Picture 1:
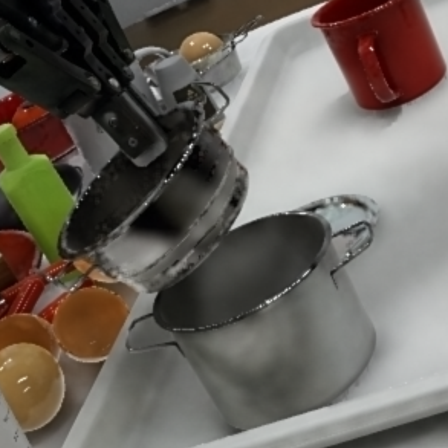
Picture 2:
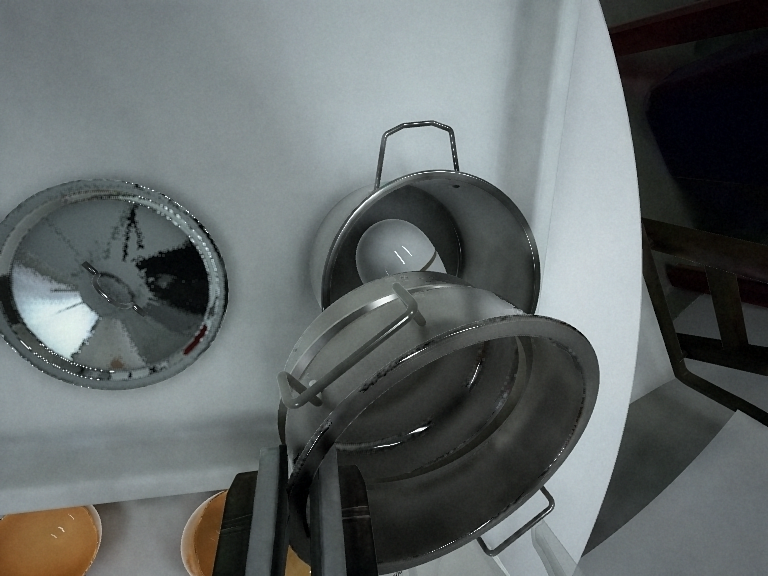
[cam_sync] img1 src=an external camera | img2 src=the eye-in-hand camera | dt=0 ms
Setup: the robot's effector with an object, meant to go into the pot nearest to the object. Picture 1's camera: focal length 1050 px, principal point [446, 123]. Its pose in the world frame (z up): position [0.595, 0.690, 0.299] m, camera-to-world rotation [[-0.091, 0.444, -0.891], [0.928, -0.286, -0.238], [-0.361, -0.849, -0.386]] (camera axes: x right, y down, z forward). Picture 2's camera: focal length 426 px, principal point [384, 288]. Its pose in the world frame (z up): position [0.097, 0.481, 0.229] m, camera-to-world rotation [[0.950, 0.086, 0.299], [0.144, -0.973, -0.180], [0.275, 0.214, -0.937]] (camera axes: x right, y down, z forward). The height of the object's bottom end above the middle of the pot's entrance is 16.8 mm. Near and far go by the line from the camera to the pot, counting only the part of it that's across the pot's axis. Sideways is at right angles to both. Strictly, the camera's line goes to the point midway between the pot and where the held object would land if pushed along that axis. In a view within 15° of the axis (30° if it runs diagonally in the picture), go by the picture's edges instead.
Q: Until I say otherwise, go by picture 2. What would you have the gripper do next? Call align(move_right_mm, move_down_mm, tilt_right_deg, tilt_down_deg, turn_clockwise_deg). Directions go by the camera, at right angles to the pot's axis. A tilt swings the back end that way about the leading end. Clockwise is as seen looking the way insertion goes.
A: align(25.3, -22.5, -8, -18, 0)
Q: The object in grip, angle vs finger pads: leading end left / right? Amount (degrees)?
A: 14 degrees left
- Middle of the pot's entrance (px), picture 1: [241, 266]
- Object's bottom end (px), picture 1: [194, 229]
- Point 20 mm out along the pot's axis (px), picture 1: [224, 234]
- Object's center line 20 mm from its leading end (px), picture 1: [165, 206]
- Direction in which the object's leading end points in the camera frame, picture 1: [0.62, 0.64, 0.45]
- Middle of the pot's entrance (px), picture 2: [439, 292]
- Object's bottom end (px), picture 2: [392, 366]
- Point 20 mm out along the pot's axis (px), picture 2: [461, 304]
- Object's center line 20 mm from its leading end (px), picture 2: [416, 405]
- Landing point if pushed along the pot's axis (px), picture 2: [379, 350]
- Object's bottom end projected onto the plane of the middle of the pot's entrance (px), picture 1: [208, 256]
